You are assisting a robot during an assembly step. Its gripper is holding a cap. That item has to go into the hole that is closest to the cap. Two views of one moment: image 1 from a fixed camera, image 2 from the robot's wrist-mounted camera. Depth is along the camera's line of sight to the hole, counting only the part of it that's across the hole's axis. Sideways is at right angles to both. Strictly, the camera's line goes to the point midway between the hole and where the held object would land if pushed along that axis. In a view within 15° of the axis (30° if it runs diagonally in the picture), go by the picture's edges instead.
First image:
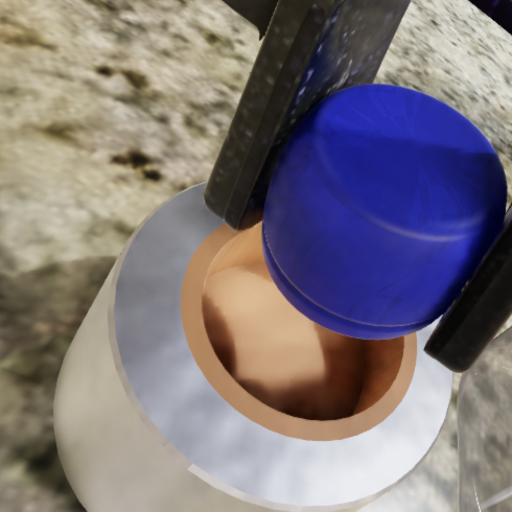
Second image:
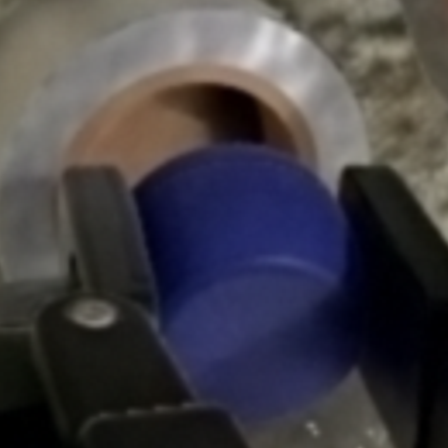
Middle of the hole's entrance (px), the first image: [314, 310]
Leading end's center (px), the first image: [364, 251]
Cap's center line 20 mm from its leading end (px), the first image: [409, 163]
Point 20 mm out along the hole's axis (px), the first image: [380, 241]
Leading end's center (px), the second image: [221, 231]
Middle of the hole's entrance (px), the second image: [187, 196]
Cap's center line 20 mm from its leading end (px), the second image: [251, 336]
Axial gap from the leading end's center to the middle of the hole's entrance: 1.48 cm
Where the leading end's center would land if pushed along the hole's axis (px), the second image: [183, 185]
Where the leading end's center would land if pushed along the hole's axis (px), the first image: [317, 301]

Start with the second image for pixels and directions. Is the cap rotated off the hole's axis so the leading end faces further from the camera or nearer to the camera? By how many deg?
Nearer, 2.8 degrees

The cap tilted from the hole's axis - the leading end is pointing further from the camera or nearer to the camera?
Nearer

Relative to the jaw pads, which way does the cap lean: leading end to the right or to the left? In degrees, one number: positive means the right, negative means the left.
-0.9

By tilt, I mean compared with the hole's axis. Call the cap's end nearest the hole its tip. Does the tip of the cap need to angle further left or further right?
Further left

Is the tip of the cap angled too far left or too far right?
Too far right

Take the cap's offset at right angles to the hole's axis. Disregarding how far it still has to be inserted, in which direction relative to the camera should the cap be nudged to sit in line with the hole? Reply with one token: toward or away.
away

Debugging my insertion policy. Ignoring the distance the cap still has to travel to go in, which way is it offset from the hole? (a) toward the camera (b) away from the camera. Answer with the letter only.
a

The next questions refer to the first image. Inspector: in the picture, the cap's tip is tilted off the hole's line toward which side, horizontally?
Right
